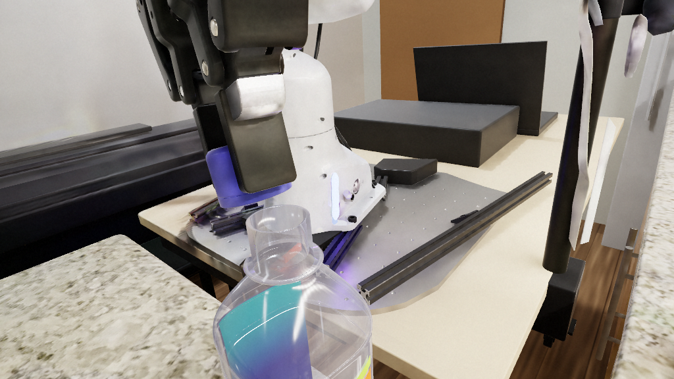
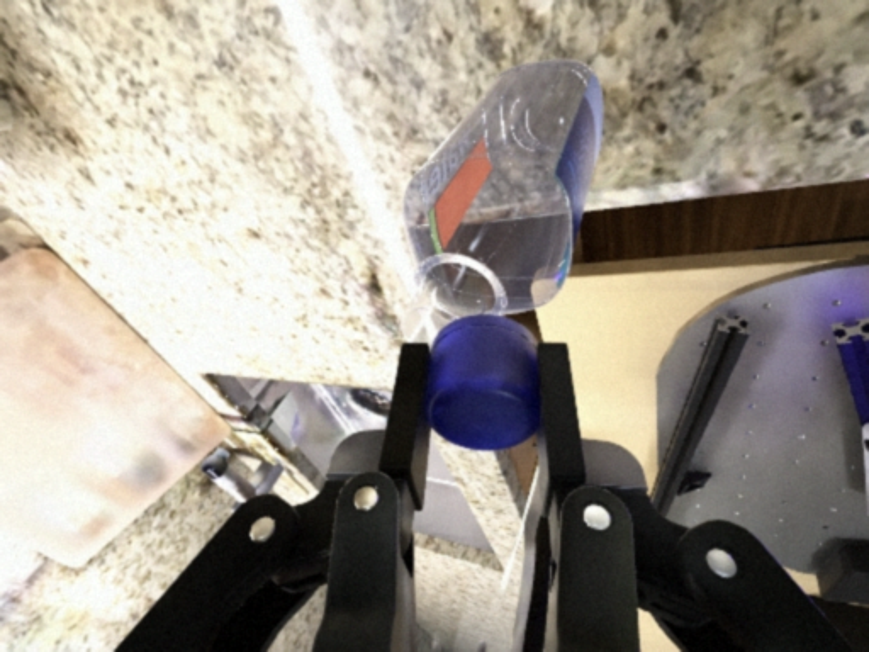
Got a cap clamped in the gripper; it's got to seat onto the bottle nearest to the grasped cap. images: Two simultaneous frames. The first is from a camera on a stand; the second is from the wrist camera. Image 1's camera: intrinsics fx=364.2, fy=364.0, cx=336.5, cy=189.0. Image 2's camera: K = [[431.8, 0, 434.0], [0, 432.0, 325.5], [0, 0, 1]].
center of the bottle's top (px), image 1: (278, 218)
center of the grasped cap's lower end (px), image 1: (257, 195)
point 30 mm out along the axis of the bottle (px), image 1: (267, 144)
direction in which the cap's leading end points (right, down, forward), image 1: [0.25, 0.95, 0.20]
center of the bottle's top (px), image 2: (438, 334)
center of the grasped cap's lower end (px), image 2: (484, 354)
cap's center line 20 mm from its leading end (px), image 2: (483, 411)
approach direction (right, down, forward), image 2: [0.35, -0.68, 0.64]
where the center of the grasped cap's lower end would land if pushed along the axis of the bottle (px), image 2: (489, 342)
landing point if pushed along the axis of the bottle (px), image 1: (258, 206)
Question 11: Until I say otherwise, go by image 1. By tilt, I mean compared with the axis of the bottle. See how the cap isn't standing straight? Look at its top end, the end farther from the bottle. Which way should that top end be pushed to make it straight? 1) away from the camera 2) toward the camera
2
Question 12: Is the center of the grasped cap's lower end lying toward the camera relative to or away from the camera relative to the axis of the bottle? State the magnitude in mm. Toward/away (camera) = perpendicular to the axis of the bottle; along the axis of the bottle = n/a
away, 15 mm
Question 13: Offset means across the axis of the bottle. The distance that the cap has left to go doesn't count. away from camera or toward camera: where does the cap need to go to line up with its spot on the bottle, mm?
toward camera, 15 mm
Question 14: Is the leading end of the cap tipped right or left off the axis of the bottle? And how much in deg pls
right, 8 degrees
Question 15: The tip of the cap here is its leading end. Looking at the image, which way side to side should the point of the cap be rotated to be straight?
Left
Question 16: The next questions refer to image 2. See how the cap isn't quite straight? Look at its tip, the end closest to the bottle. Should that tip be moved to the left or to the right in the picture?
Right
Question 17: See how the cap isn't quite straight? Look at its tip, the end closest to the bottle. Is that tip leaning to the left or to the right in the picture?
Left
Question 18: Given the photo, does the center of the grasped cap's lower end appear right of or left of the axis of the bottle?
right
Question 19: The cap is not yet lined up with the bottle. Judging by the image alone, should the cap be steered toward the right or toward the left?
Toward the left
